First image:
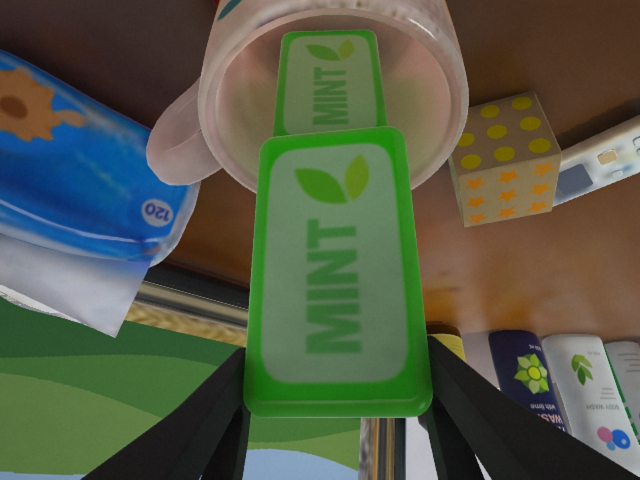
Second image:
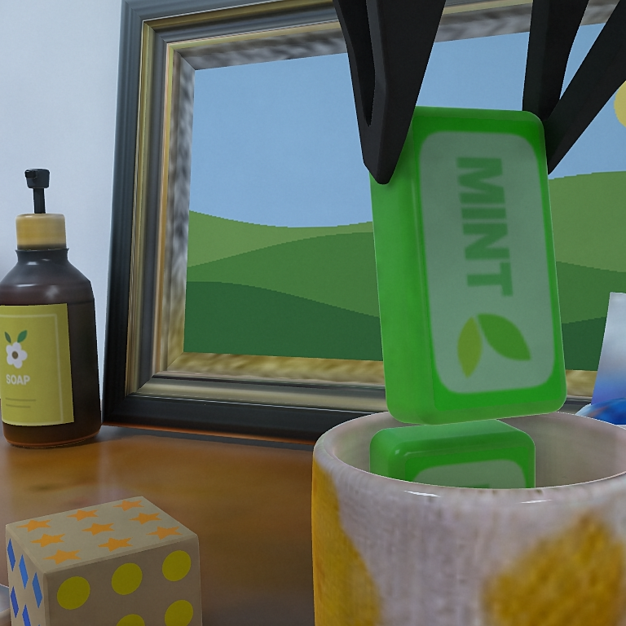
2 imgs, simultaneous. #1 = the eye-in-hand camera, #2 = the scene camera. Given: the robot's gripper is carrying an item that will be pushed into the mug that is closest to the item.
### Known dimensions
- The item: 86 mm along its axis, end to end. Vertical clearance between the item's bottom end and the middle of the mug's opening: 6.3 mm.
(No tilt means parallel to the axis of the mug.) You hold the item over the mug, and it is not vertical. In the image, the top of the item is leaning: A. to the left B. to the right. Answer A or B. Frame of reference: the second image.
A

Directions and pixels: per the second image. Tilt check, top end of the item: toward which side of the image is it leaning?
Left

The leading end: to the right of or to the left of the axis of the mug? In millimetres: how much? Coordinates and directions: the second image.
0.4 mm left

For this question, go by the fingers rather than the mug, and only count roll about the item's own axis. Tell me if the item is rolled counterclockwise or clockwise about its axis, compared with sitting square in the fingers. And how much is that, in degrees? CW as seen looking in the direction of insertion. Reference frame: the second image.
6° counterclockwise

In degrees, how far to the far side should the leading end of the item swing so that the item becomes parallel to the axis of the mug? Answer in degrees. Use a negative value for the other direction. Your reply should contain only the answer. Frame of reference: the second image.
9
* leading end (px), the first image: (333, 147)
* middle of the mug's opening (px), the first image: (332, 135)
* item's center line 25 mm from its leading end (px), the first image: (334, 211)
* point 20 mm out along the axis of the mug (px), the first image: (332, 177)
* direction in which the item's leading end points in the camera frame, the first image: [0.00, -0.92, 0.40]
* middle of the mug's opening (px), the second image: (479, 440)
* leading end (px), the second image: (478, 418)
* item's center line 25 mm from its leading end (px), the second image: (470, 329)
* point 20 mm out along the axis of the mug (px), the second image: (479, 369)
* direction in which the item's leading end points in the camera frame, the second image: [0.07, 1.00, -0.06]
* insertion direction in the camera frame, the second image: [0.03, 0.99, 0.10]
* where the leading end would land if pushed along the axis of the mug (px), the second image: (478, 440)
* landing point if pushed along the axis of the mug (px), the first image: (333, 135)
